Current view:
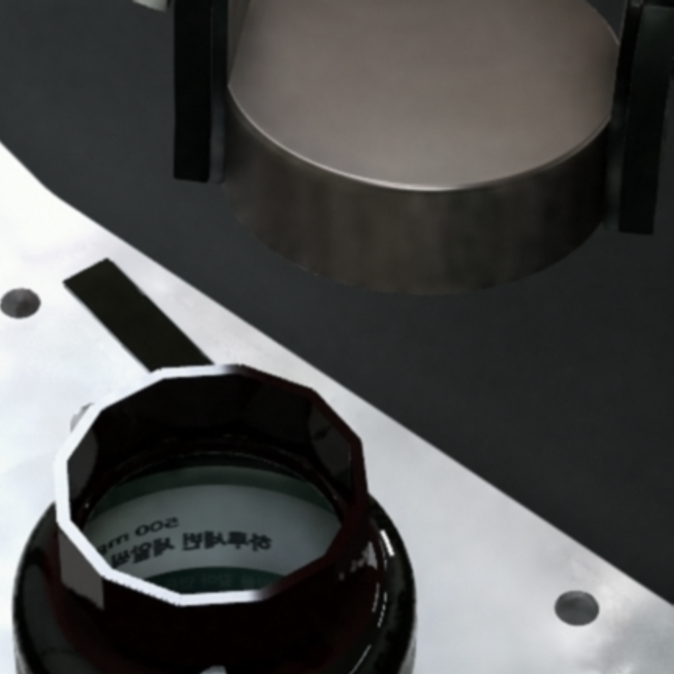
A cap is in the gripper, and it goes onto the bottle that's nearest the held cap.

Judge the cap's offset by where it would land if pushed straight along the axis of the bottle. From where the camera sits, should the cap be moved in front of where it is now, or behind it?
in front
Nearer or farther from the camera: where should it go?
nearer
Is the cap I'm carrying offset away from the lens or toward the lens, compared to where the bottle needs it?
It's offset away from the lens.
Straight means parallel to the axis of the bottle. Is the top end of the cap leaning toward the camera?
No
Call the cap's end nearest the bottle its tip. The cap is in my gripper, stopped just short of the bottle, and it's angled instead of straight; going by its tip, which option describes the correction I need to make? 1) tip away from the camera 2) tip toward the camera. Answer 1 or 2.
1
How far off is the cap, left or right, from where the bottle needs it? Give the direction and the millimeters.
29.4 mm right
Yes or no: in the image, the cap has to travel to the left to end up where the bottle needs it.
Yes
